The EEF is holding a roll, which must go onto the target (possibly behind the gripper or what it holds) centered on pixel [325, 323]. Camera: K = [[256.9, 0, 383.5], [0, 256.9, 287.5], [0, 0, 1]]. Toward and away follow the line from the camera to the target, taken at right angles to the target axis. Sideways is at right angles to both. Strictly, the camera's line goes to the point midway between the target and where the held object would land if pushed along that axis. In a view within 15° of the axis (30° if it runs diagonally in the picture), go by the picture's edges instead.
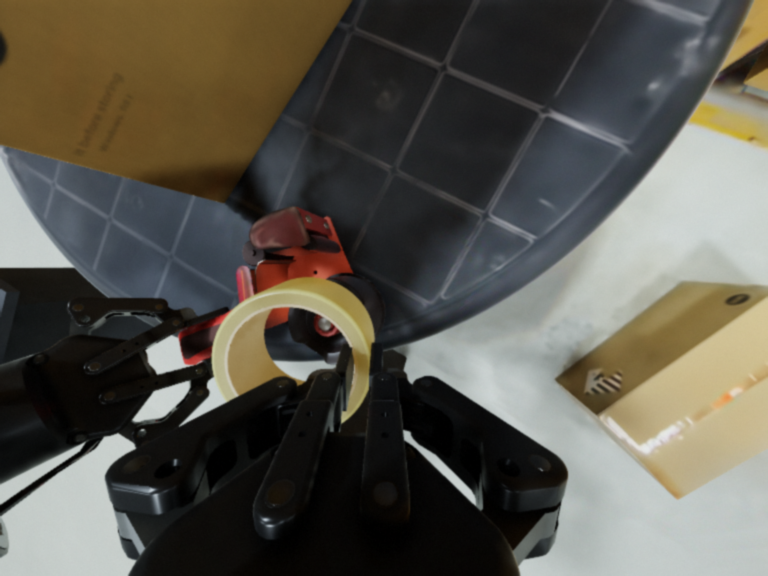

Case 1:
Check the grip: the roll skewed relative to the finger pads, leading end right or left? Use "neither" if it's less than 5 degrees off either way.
neither
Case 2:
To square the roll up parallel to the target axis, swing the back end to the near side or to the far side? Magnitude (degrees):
Far side, 6.8 degrees
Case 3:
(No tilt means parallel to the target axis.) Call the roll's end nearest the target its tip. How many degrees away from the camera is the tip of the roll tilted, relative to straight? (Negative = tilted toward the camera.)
6.8°
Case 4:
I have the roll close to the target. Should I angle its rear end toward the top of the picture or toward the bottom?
Top
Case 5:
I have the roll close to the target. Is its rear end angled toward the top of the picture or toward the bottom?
Bottom
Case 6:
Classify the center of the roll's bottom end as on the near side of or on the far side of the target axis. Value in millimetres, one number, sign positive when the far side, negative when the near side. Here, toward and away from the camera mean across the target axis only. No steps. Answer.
10.9
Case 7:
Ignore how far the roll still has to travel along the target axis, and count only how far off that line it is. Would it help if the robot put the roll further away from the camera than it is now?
No
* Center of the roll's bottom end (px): [312, 338]
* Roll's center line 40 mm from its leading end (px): [296, 361]
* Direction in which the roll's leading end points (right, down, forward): [-0.01, -0.19, 0.98]
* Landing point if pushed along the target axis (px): [318, 334]
